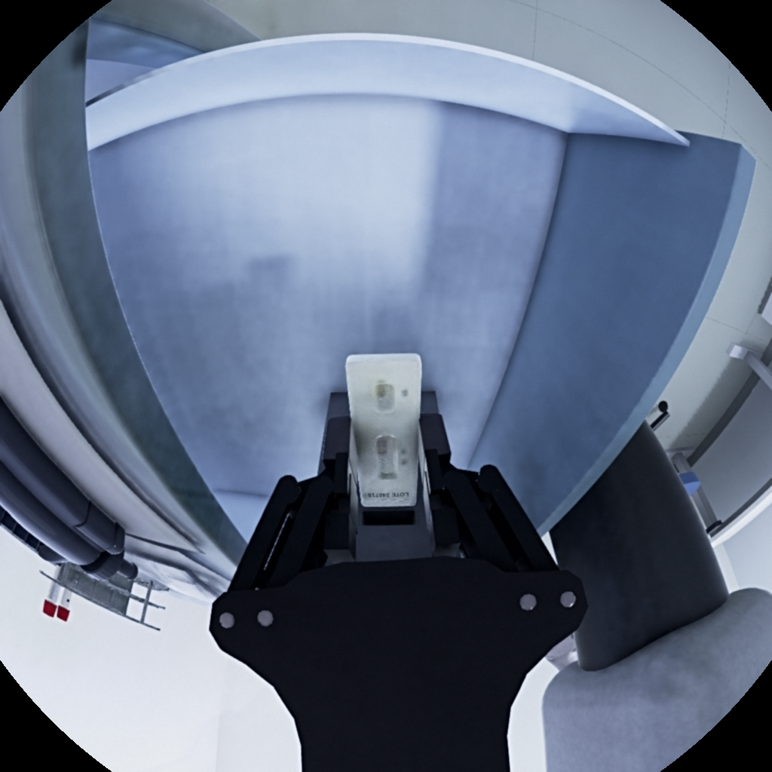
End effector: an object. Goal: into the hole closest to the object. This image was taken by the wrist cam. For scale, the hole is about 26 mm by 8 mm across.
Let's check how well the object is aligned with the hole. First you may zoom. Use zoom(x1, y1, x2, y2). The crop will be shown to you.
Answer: zoom(250, 290, 520, 560)
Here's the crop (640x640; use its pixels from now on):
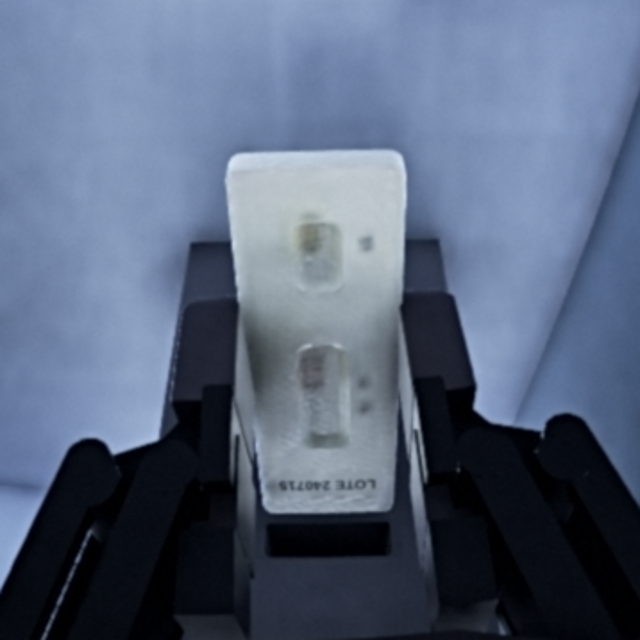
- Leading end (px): (328, 503)
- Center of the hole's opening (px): (328, 539)
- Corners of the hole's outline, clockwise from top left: (266, 523), (389, 521), (392, 555), (264, 557)
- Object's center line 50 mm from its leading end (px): (319, 276)
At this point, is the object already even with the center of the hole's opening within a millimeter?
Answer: No
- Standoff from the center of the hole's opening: 2.24 cm
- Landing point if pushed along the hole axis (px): (329, 554)
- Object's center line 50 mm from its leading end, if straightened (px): (326, 319)
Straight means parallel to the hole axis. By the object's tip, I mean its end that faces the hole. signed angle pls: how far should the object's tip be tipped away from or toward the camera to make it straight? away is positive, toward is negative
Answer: +10°
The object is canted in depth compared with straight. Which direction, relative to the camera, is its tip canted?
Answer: Toward the camera
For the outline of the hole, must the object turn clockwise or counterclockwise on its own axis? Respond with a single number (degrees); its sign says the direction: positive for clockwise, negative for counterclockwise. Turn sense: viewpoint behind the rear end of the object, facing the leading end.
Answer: 0
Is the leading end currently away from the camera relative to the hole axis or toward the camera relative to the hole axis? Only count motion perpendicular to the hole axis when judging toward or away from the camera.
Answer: Toward
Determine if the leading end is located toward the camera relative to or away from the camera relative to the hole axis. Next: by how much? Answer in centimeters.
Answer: Toward, 0.33 cm
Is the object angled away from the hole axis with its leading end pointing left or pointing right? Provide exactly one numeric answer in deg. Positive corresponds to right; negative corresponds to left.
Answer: +1
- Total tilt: 10°
